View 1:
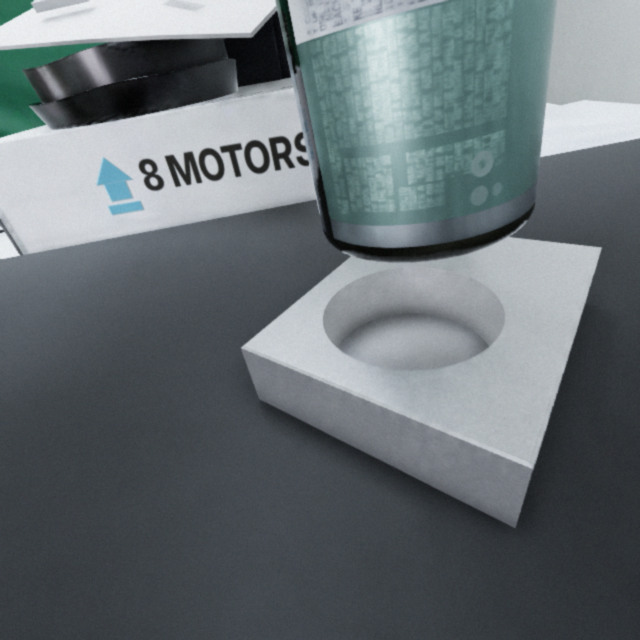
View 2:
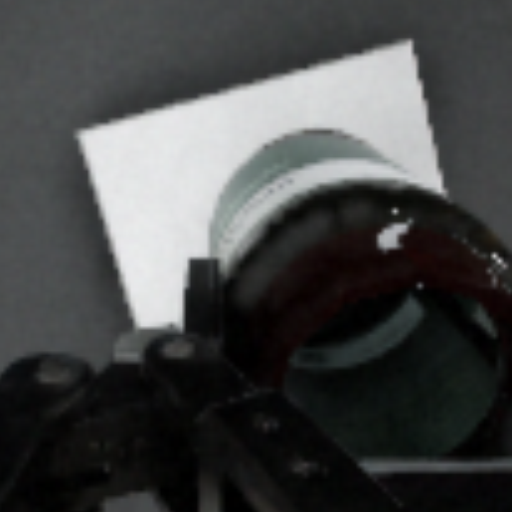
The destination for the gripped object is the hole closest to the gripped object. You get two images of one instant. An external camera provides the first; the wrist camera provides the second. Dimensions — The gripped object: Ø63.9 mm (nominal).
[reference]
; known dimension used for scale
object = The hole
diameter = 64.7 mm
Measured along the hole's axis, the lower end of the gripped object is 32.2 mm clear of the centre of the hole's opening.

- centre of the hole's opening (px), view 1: [408, 309]
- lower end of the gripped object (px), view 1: [421, 223]
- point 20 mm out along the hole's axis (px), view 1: [407, 261]
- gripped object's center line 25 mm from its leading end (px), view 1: [416, 140]
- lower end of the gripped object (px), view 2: [312, 235]
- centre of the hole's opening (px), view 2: [316, 221]
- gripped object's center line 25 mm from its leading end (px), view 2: [325, 259]
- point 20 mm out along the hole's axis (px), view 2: [324, 233]
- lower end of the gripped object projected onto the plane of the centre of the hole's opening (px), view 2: [300, 217]
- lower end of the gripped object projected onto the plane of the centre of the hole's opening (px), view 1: [421, 304]
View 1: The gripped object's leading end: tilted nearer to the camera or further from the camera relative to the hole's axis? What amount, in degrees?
nearer, 1 degree
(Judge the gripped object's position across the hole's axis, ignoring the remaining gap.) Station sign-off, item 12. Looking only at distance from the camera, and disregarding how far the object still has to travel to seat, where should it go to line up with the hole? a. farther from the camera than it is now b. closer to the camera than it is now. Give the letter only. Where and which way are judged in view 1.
b
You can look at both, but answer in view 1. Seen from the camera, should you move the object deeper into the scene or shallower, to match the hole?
Shallower
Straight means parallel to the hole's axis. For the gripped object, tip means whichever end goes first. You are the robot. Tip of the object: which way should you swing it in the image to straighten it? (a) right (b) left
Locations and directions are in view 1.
b
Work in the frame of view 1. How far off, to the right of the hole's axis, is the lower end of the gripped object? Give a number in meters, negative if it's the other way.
0.005
